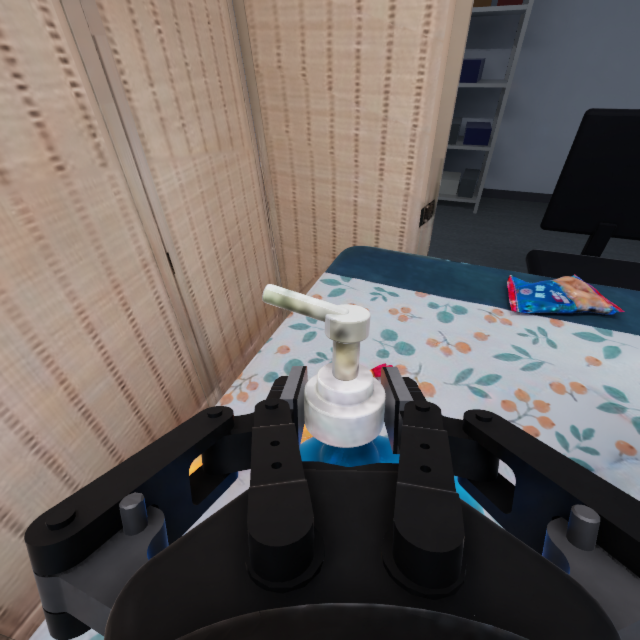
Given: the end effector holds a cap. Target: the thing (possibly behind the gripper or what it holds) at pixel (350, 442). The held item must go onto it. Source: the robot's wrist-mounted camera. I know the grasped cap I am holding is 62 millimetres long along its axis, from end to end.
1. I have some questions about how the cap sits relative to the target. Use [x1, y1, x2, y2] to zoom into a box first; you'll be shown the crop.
[240, 330, 410, 500]
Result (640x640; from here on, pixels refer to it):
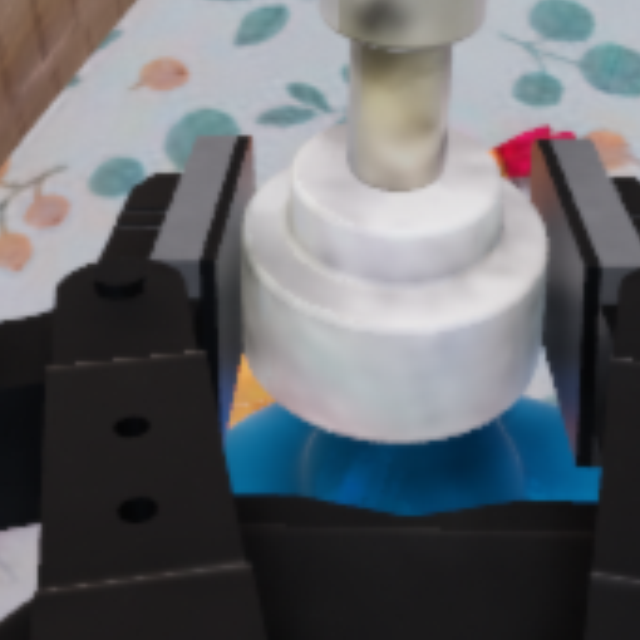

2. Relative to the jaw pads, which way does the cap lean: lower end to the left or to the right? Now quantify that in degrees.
Left, 2°

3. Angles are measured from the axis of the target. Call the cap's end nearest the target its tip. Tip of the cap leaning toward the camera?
Yes

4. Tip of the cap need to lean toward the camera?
No

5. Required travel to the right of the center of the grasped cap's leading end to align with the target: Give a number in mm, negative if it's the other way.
+3.9

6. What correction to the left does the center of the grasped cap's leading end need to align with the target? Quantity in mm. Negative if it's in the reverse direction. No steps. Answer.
-3.9
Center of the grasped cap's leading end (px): [389, 335]
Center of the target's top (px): [415, 424]
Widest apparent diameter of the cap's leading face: 300 px
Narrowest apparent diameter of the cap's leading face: 201 px
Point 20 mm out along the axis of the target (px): [422, 331]
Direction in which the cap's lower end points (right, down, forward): [-0.01, 0.91, 0.41]
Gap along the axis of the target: 18.6 mm
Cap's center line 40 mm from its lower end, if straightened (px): [398, 98]
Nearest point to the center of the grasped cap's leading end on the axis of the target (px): [421, 338]
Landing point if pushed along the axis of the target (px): [385, 422]
